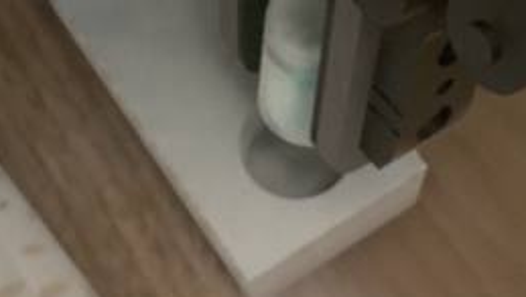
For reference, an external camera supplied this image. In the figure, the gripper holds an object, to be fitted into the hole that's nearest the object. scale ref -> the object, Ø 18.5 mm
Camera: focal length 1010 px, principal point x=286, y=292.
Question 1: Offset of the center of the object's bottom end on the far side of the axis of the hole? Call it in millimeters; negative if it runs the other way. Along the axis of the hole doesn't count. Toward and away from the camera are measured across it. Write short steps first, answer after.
Leading end at x=315, y=100, hole at x=296, y=143
Gap along the axis ≈ 8.8 mm
Pushed straight in, it lands at x=314, y=121
Its miss has a component of 22.4 px further from the camera
Scale that way ≈ 5.53 px/mm
Offset = 22.4 / 5.53 = 4.1 mm
=> 4.1

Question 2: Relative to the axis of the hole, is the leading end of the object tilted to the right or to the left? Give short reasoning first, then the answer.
Leading end at x=315, y=100
10 mm back along its center line: x=317, y=59
If it were straight, that would be at x=315, y=74
The difference has a component of 3.0 px to the right
At about 6.51 px/mm, that's 3.0 / 6.51 = 0.5 mm
Its tail end leans asin(0.5 / 10) = 3° that way, so its leading end points to the left
=> left

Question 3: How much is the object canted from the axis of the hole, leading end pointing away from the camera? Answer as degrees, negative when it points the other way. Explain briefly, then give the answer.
If it were straight, the object would be seen about 23° from end-on
It's seen about 39° from end-on
Its tail end leans 39 - 23 = 16° further from the camera, so its leading end points nearer to the camera
=> -16

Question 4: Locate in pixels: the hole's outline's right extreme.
x=354, y=142

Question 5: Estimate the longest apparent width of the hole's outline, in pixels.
116 px

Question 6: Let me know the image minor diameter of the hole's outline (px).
109 px

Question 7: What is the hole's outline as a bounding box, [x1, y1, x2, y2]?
[238, 89, 354, 199]

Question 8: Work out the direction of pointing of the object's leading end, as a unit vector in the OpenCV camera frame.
[-0.02, 0.47, 0.88]

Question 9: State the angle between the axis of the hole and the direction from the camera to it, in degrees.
20°

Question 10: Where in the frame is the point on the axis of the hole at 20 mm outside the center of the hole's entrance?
x=294, y=96

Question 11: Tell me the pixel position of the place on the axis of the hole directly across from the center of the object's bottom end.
x=295, y=124
